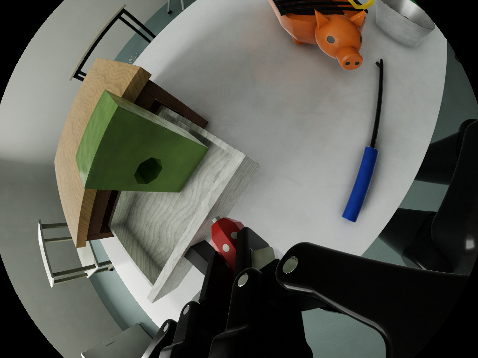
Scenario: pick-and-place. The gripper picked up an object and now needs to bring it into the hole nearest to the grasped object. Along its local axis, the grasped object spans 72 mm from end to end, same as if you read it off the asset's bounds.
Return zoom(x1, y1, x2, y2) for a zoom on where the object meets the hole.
zoom(100, 130, 250, 280)
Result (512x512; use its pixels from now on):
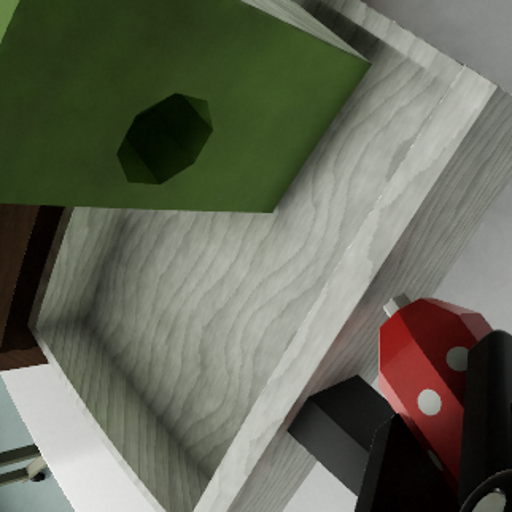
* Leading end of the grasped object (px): [394, 301]
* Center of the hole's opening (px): [166, 141]
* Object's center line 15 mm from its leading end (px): [438, 363]
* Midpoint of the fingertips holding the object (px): [473, 409]
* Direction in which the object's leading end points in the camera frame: [-0.58, -0.68, 0.45]
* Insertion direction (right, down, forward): [-0.74, -0.60, 0.30]
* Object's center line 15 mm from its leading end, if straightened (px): [451, 354]
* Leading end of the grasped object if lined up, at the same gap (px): [334, 333]
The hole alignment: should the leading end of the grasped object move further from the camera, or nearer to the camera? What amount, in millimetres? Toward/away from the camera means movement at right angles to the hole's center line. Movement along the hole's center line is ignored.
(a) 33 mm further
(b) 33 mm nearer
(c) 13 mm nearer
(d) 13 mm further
c
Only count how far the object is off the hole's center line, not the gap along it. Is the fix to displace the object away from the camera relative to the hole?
No
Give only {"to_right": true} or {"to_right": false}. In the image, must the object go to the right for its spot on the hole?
{"to_right": false}
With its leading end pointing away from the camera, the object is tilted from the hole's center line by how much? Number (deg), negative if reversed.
6
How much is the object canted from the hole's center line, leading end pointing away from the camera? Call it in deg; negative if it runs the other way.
6
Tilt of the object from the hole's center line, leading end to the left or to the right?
Right
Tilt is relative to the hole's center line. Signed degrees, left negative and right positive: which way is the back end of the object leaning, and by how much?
-11°
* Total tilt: 13 deg
